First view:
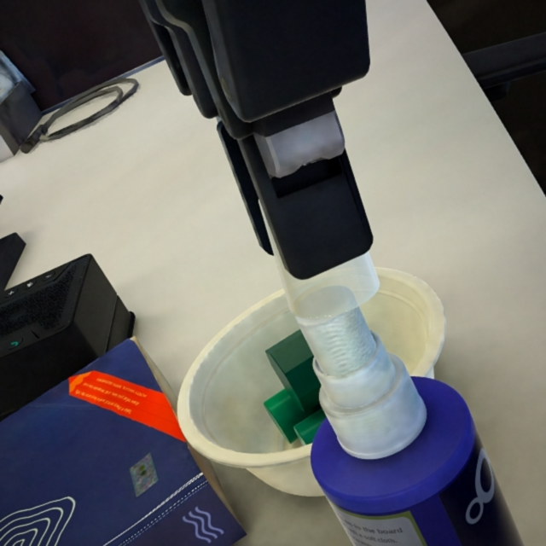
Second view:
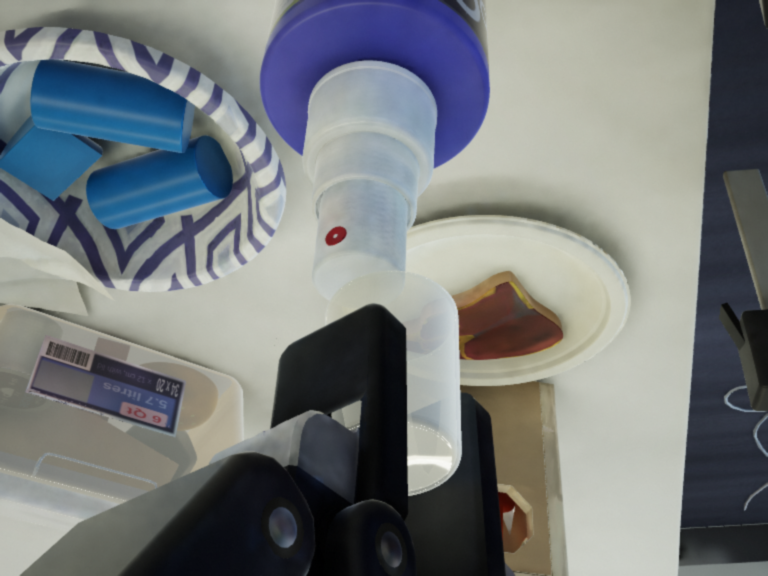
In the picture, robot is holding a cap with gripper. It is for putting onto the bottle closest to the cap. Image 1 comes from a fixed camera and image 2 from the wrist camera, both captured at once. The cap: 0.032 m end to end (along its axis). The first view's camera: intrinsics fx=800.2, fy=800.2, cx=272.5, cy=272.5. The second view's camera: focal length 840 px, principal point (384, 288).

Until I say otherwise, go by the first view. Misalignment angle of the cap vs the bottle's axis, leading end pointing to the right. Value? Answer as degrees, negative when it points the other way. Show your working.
Leading end at (334, 295)
10 mm back along its center line: (323, 261)
If it were straight, that would be at (319, 265)
The difference has a component of 5.0 px to the right
At about 3.89 px/mm, that's 5.0 / 3.89 = 1.3 mm
Its back end leans asin(1.3 / 10) = 7° that way, so its leading end points to the left
So: -7
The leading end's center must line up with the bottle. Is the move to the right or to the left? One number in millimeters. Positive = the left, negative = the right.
+3.7
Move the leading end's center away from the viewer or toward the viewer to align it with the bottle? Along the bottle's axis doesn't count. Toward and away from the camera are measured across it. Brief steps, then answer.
The first view: leading end at (334, 295), bottle at (322, 303)
The second view: leading end at (391, 319), bottle at (358, 283)
Let g be the gap along the axis, d the offset away from the first view's camera, and s the offset to the right in the first view
s ≈ 3.7 mm
In the first view it looks 0.6 mm out along the axis: 0.86 g + 0.52 d - 0.01 s = 0.6
In the second view it looks 6.1 mm out along the axis: 0.79 g - 0.52 d - 0.33 s = 6.1
Solving: g = 4.8 mm, d = -6.8 mm
So: away
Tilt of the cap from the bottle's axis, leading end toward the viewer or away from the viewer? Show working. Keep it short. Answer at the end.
Leading end at (334, 295)
10 mm back along its center line: (323, 261)
If it were straight, that would be at (319, 265)
The difference has a component of 2.3 px away from the viewer
At about 1.86 px/mm, that's 2.3 / 1.86 = 1.2 mm
Its back end leans asin(1.2 / 10) = 7° that way, so its leading end points toward the viewer
So: toward
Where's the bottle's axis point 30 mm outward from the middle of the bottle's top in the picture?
(278, 213)
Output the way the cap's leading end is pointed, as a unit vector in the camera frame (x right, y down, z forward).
[0.31, 0.88, 0.35]
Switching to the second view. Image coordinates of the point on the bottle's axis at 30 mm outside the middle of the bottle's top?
(344, 428)
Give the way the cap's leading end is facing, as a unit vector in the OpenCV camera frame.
[0.00, -0.68, 0.74]
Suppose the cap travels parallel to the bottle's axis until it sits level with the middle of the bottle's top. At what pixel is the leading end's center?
(392, 298)
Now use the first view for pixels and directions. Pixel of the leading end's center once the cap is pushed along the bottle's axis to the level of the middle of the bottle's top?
(341, 309)
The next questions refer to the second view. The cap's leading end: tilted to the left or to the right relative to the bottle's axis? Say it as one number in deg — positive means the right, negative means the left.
-3
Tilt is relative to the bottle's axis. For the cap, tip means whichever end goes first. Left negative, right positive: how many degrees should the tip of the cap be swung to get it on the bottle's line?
3°
